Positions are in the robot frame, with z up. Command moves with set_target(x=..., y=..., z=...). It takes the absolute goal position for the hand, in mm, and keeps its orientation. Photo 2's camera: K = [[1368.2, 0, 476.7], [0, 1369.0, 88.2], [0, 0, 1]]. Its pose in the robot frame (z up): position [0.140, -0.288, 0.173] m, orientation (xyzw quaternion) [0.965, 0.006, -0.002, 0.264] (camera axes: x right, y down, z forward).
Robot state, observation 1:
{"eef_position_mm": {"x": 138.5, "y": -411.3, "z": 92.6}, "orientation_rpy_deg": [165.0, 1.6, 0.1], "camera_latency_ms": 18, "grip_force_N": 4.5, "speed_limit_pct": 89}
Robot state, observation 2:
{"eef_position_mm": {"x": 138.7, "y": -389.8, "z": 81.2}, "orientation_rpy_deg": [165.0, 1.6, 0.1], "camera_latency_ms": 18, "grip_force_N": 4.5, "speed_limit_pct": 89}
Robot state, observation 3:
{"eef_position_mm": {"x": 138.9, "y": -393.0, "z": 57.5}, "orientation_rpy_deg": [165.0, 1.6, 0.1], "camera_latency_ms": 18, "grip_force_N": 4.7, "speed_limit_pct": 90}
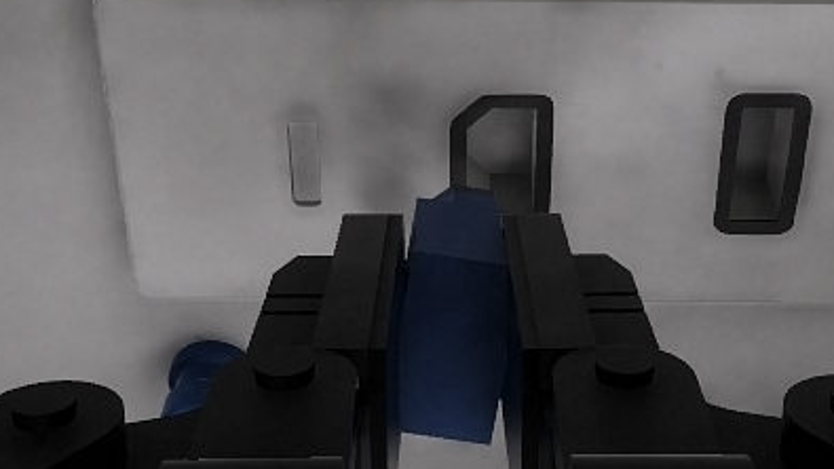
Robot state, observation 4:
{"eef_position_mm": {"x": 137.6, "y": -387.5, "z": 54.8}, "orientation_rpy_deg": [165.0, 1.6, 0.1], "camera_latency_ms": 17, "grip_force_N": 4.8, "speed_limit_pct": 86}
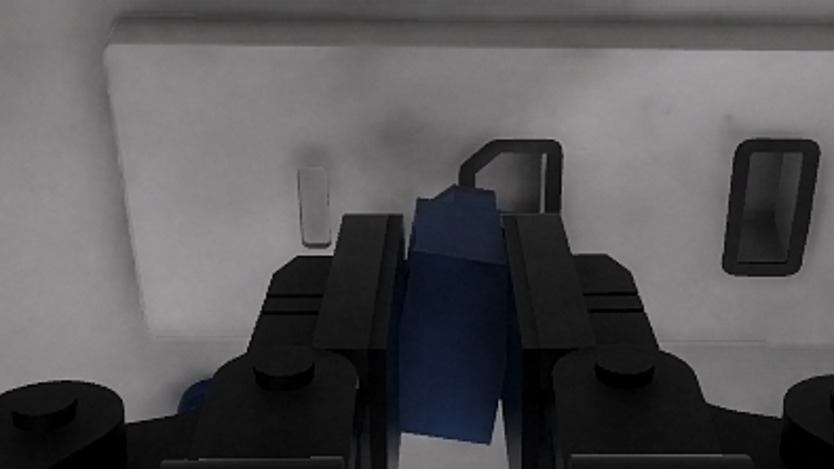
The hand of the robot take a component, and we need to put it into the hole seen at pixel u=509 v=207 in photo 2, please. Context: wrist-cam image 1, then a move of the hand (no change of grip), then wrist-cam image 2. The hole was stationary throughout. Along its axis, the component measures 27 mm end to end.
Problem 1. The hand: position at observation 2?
{"x": 138.7, "y": -389.8, "z": 81.2}
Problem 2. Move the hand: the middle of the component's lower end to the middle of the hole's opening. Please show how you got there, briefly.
Now at {"x": 137.6, "y": -387.5, "z": 54.8}
Move by {"x": 7.7, "y": -8.6, "z": -21.6}
x: 137.6 + 7.7 = 145.3
y: -387.5 - 8.6 = -396.1
z: 54.8 - 21.6 = 33.2
Answer: set_target(x=145.3, y=-396.1, z=33.2)
